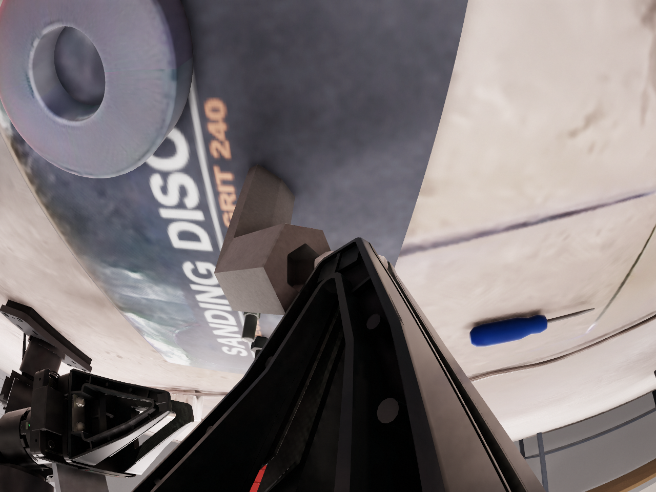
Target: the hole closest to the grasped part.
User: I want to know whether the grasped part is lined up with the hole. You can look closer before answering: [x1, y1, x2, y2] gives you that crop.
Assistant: [280, 200, 390, 310]
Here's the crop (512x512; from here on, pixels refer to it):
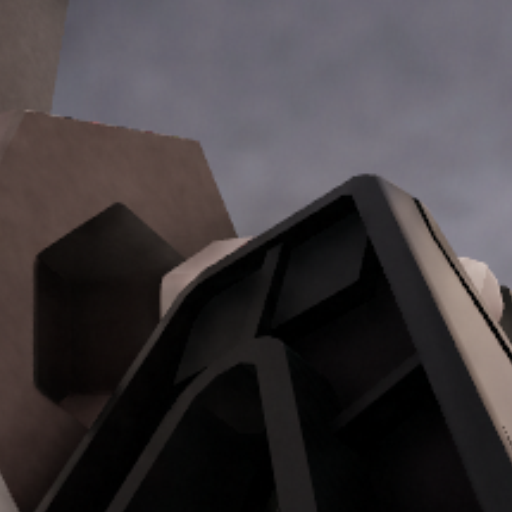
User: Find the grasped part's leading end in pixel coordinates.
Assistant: (207, 325)
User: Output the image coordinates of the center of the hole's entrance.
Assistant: (118, 324)
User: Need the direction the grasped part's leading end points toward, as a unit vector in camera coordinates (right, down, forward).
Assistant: [-0.70, 0.10, 0.71]
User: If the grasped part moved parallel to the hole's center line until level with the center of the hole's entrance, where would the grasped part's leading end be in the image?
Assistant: (204, 326)
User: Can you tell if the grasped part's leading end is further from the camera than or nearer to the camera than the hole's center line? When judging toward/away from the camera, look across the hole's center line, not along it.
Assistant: further
